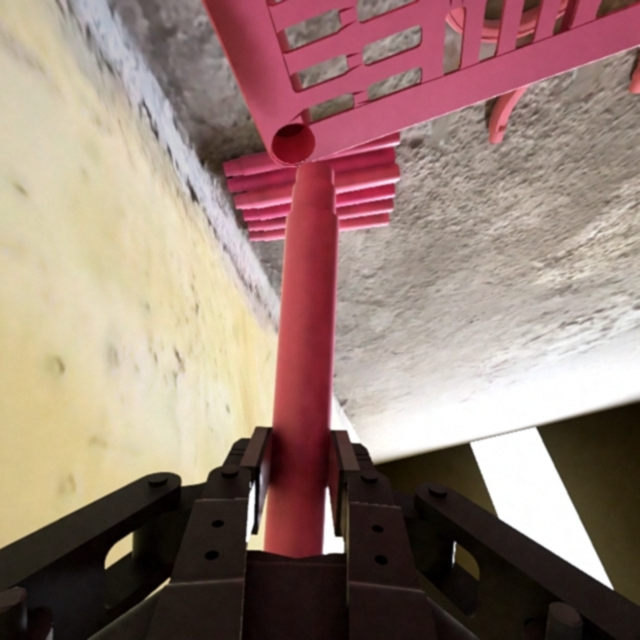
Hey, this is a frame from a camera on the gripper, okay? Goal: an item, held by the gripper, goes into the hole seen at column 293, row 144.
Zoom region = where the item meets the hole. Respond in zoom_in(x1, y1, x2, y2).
zoom_in(150, 50, 410, 310)
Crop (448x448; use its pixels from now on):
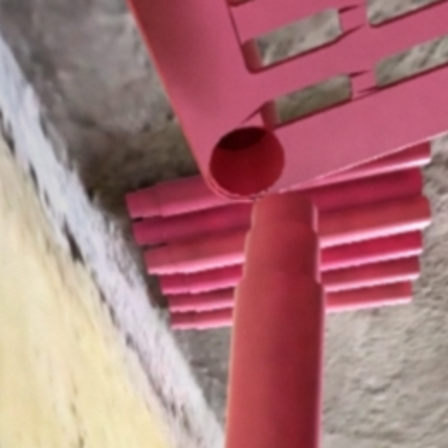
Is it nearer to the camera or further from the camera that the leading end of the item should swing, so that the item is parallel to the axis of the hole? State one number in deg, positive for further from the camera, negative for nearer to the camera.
16
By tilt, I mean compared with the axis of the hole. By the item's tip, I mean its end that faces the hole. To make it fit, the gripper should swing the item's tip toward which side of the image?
Left
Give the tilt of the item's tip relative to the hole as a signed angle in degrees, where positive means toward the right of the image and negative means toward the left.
+17°
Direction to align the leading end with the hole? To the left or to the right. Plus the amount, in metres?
0.007 m left
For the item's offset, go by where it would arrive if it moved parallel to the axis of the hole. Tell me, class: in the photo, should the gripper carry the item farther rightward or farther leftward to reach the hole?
It should carry it farther leftward.
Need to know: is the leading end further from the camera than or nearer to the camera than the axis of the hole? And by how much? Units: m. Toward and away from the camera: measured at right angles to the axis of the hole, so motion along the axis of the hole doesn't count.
0.007 m further
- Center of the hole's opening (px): [247, 162]
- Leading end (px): [285, 211]
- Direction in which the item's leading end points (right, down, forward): [0.05, -0.98, 0.20]
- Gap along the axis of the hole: 0.015 m
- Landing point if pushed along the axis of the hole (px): [275, 178]
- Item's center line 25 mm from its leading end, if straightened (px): [303, 275]
